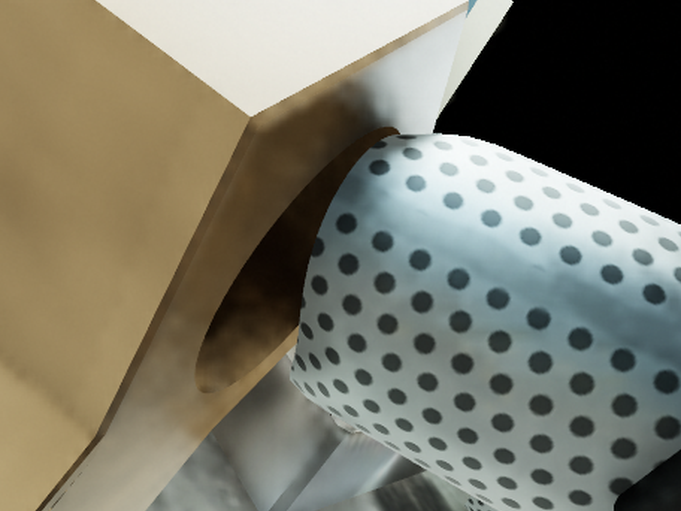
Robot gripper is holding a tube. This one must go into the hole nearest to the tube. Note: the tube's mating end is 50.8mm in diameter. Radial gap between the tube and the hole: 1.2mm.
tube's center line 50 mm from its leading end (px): (627, 397)
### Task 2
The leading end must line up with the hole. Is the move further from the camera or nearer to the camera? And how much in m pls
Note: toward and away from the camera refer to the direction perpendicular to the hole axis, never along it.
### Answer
nearer, 0.001 m
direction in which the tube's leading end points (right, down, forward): [-0.87, -0.47, 0.13]
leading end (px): (352, 257)
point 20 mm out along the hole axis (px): (399, 341)
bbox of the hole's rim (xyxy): [195, 127, 401, 393]
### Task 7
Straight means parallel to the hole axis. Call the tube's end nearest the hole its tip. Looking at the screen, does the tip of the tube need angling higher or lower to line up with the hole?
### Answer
Higher
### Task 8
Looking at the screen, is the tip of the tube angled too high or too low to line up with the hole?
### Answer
Too low
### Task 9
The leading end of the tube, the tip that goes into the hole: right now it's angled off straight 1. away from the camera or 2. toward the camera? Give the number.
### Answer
1
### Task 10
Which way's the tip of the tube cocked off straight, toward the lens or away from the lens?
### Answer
Away
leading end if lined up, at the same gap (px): (328, 287)
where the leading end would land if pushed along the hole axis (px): (330, 240)
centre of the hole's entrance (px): (306, 270)
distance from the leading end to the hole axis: 0.007 m
